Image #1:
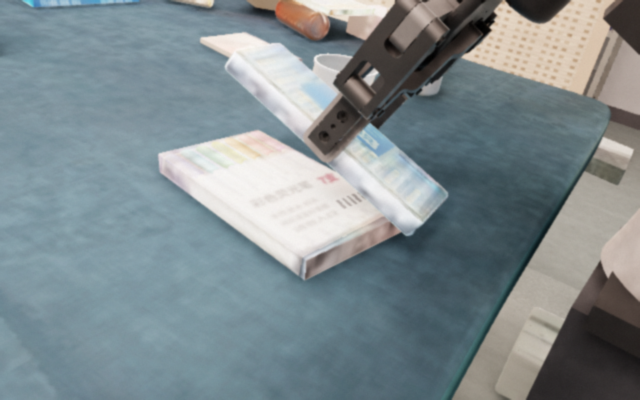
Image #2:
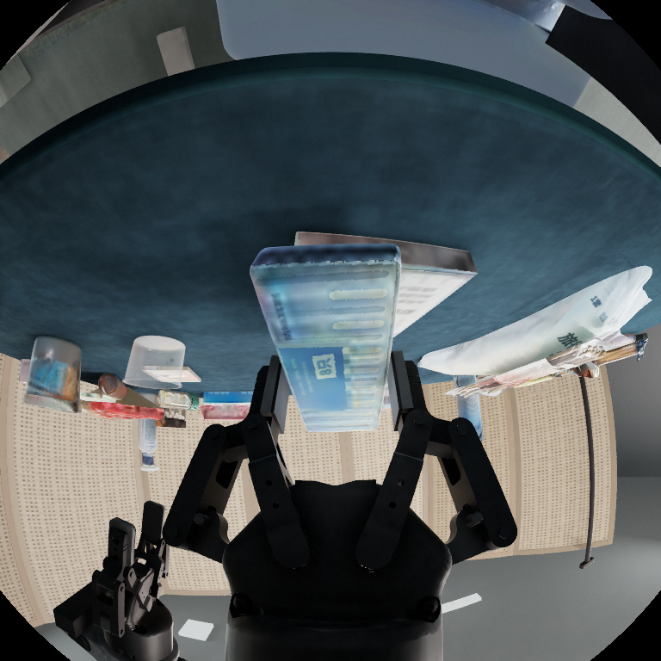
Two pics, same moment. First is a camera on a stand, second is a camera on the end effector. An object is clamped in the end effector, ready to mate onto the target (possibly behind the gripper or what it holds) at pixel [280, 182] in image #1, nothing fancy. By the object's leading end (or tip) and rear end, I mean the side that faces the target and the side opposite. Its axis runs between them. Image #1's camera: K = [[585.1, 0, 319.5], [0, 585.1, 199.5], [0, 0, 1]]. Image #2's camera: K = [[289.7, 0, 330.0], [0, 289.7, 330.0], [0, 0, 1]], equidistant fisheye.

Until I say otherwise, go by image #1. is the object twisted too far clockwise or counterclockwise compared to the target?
counterclockwise
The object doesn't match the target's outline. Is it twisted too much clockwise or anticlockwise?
anticlockwise
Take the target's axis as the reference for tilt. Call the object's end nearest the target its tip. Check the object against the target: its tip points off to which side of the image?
Left
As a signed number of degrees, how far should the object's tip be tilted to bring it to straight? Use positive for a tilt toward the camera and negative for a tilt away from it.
+7°
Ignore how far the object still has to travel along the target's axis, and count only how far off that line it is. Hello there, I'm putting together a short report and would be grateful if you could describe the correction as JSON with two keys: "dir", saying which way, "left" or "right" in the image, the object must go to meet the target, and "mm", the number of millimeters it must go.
{"dir": "left", "mm": 27.4}
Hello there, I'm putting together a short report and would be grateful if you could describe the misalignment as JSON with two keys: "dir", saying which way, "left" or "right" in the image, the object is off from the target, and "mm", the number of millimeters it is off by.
{"dir": "right", "mm": 27.4}
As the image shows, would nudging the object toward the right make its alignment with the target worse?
Yes
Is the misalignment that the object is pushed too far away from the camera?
Yes
